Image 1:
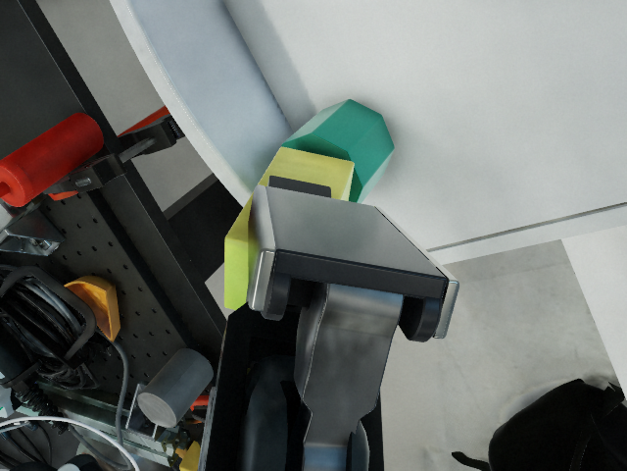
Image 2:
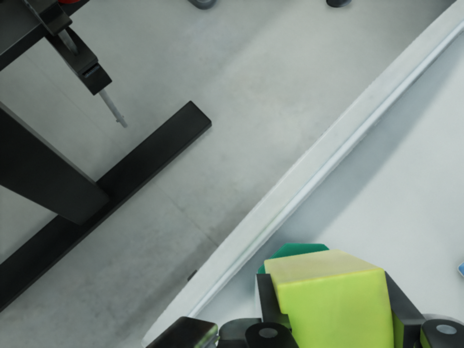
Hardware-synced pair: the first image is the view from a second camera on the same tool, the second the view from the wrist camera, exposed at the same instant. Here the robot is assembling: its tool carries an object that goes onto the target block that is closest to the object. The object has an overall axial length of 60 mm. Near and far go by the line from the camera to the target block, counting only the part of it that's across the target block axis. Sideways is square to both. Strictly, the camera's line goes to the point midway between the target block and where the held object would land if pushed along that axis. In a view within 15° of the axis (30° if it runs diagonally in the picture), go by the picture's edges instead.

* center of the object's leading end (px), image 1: (313, 186)

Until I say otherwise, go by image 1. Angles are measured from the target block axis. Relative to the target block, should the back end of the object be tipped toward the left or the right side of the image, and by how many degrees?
Toward the left side, 10 degrees
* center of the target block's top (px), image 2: (305, 290)

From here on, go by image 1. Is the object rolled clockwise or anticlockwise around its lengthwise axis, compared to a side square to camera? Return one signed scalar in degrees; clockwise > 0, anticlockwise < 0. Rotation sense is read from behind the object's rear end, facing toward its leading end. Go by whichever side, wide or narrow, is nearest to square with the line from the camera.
-15
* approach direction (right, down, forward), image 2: [0.02, 0.25, 0.97]
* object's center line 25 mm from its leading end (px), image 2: (317, 303)
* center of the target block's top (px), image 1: (317, 181)
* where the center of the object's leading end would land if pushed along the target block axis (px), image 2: (305, 291)
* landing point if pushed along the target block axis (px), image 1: (318, 181)
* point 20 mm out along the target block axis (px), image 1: (295, 204)
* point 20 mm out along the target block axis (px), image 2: (312, 288)
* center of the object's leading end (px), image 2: (307, 291)
